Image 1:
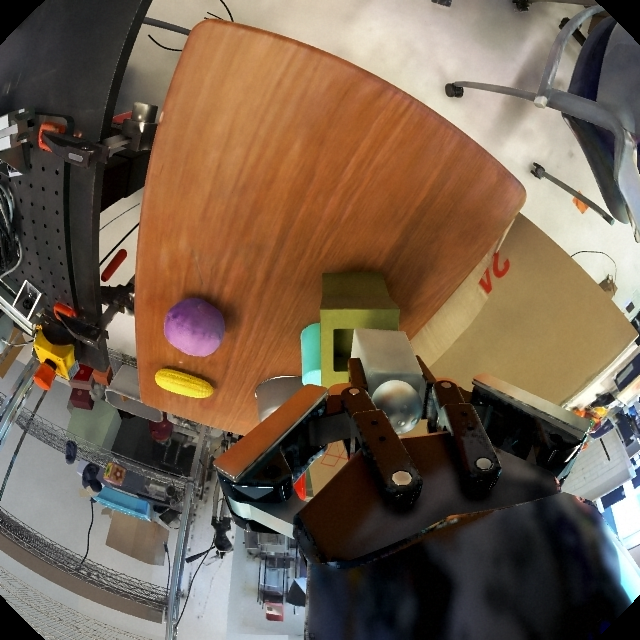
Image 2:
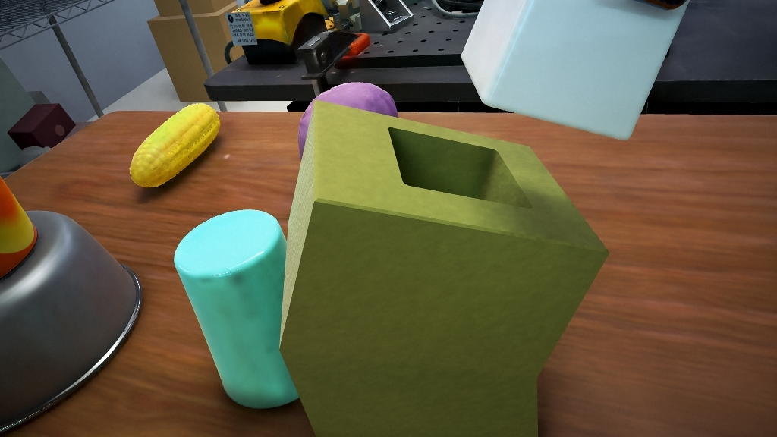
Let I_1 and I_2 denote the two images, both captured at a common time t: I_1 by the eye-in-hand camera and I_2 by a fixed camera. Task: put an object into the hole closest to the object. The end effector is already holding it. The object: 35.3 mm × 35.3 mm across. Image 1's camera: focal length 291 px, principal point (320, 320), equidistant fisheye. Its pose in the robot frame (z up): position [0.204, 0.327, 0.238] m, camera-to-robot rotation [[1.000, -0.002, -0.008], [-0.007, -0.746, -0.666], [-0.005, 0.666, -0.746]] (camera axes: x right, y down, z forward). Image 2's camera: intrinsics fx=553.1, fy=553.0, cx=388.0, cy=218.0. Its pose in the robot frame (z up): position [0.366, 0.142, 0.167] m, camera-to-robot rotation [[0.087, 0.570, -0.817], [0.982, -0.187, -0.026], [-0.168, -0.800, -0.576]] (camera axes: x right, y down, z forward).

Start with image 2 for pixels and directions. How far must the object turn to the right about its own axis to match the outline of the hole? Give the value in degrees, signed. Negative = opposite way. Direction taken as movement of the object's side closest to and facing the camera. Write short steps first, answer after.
Across its leading end, its midline runs from (468, 79) to (602, 114)
Matched to the hole, that would run from (470, 81) to (599, 111)
So it's rolled about 5° to the left
=> 5
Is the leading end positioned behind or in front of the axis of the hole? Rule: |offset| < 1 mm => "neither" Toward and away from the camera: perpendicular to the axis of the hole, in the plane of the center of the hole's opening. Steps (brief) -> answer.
Image 2: leading end at (536, 97), hole at (455, 165)
Image 1: leading end at (376, 353), hole at (356, 350)
Let g be the gap along the axis, d the offset away from image 2's camera, and s the offset to the right in image 2
s ≈ 13.0 mm
In image 2 it looks 22.1 mm out along the axis: 0.92 g + 0.38 d - 0.02 s = 22.1
In image 1 it looks 13.4 mm across the axis (right is positive): -0.83 d + 0.56 s = 13.4
Solving: g = 27.3 mm, d = -7.4 mm
=> In front
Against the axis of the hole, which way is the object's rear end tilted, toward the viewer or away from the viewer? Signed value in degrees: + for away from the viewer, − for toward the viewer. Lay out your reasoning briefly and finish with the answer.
Leading end at (536, 97)
20 mm back along its center line: (572, 14)
If it were straight, that would be at (572, 14)
The difference has a component of 0.2 px toward the viewer
At about 0.49 px/mm, that's 0.2 / 0.49 = 0.4 mm
Its rear end leans asin(0.4 / 20) = 1° that way, so its leading end points away from the viewer
=> -1
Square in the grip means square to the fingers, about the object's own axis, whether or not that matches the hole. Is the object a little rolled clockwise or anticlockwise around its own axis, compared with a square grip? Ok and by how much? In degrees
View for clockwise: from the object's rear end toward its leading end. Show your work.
Across its leading end, its midline runs from (468, 79) to (602, 114)
Square in the fingers, that would run from (470, 81) to (599, 111)
So it's rolled about 6° clockwise
=> Clockwise, 6°
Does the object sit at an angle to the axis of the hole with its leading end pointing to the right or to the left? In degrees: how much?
0°
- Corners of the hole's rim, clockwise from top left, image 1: (333, 328), (380, 328), (378, 371), (333, 371)
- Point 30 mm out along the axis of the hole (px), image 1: (359, 367)
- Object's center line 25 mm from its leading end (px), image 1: (382, 369)
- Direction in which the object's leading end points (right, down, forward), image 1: [0.03, -0.29, 0.96]
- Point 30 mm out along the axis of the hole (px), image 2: (494, 62)
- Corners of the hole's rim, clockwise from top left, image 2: (387, 126), (496, 149), (534, 209), (403, 184)
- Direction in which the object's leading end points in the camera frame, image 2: [-0.26, 0.82, 0.51]
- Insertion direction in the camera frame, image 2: [-0.26, 0.83, 0.50]
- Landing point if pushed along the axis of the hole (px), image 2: (496, 191)
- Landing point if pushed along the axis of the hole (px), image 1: (372, 339)
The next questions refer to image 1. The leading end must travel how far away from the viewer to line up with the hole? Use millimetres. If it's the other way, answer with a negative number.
5.6
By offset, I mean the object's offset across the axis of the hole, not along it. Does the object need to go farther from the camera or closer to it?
Farther from the camera, by 5.6 mm.
